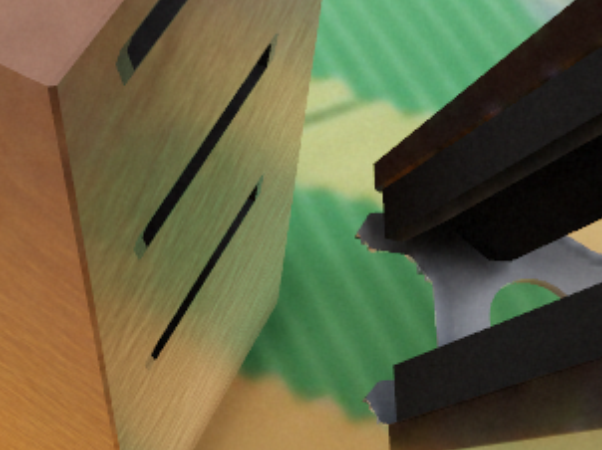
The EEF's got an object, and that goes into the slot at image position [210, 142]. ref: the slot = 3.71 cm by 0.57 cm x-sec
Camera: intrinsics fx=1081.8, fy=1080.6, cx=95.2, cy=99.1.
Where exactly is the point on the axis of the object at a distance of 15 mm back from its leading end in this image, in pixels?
(465, 321)
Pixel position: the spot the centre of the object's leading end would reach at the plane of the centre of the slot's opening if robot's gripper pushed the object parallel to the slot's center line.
(191, 228)
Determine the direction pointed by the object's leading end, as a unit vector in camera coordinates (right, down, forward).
[-1.00, -0.07, 0.02]
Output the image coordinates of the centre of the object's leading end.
(359, 313)
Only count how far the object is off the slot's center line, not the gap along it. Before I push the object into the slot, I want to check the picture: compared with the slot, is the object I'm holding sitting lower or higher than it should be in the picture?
lower
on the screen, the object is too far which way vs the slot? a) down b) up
a
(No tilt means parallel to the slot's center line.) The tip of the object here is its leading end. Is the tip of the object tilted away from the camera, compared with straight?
No
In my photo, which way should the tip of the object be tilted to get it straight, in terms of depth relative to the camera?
Away from the camera
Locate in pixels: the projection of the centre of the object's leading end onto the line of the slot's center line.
(392, 227)
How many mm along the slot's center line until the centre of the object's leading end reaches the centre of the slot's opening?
27.2 mm
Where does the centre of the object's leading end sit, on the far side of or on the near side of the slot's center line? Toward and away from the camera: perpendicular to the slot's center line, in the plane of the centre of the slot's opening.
far side
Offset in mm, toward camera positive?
-12.2 mm
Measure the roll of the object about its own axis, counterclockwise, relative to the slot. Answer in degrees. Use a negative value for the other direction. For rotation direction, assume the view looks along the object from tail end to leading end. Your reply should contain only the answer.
+5
